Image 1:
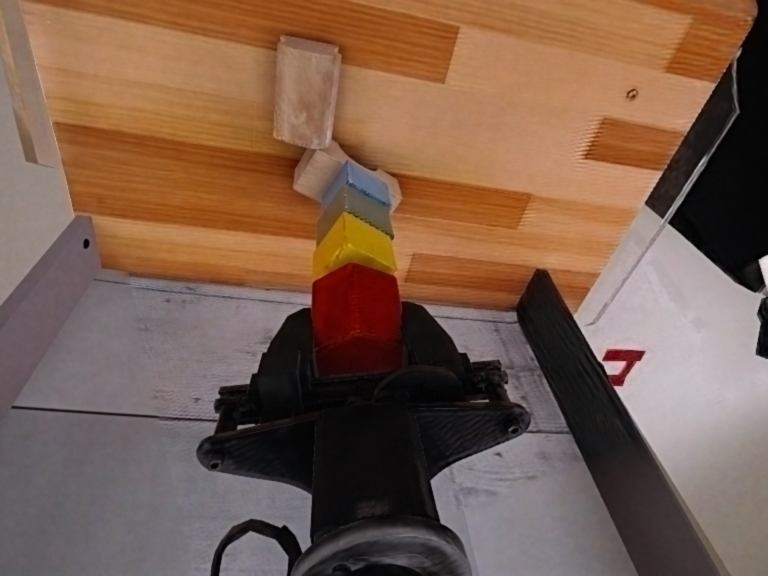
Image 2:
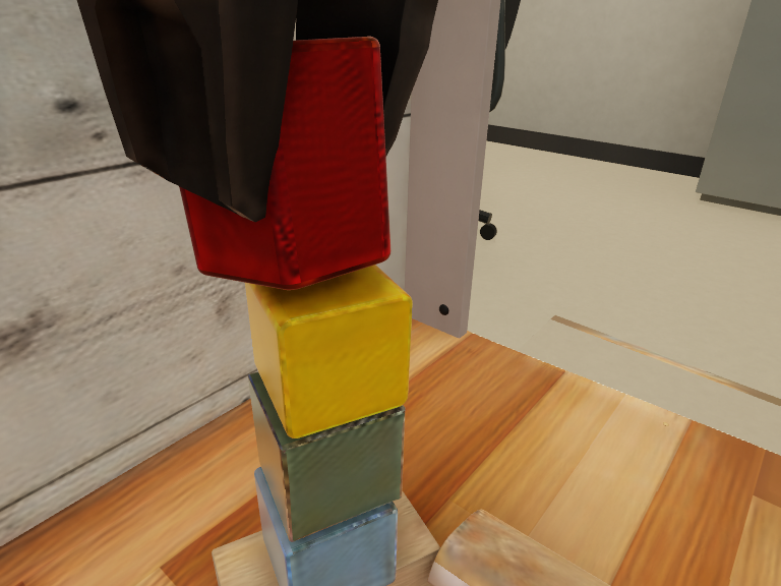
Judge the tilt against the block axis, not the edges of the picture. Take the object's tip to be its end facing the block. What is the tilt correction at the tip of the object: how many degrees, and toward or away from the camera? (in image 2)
3° away from the camera
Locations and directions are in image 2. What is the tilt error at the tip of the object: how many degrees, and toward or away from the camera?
3° toward the camera
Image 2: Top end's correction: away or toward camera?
toward
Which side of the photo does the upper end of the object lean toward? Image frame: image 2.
The left.
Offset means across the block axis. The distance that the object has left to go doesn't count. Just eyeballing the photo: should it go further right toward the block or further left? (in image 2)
It should go further right.
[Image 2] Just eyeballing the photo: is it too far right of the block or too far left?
It's too far left.
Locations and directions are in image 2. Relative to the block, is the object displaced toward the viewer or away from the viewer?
Away from the viewer
